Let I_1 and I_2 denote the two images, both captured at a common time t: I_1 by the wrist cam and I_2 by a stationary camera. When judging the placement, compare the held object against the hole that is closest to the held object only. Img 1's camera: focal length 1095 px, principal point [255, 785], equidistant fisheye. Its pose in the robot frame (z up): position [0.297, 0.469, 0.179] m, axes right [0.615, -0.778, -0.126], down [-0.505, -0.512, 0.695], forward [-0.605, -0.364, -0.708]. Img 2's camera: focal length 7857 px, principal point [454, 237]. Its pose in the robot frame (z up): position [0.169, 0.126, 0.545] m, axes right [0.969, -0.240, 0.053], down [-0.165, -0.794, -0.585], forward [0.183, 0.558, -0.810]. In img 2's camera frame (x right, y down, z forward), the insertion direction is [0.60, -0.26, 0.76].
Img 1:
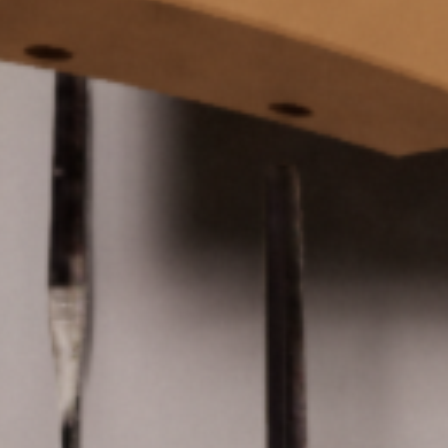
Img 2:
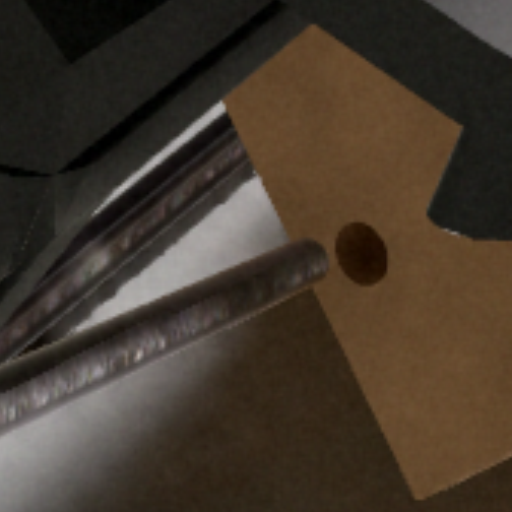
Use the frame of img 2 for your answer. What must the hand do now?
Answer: Tilt the held object's back end 17° away from the camera, pivoting on its leading end. Shift the held object 1 mm down in the image and 2 mm away from the camera. Then push it straight in.
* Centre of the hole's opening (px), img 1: [290, 109]
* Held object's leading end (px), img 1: [281, 165]
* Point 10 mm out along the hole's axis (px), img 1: [277, 192]
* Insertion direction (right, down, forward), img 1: [0.14, -0.93, -0.34]
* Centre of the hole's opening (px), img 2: [361, 253]
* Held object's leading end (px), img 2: [314, 258]
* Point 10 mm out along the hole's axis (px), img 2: [282, 288]
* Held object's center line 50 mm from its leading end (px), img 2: [38, 383]
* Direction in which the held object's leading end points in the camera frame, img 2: [0.37, -0.17, 0.91]
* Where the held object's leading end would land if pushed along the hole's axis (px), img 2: [372, 233]
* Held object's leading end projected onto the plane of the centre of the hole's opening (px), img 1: [290, 104]
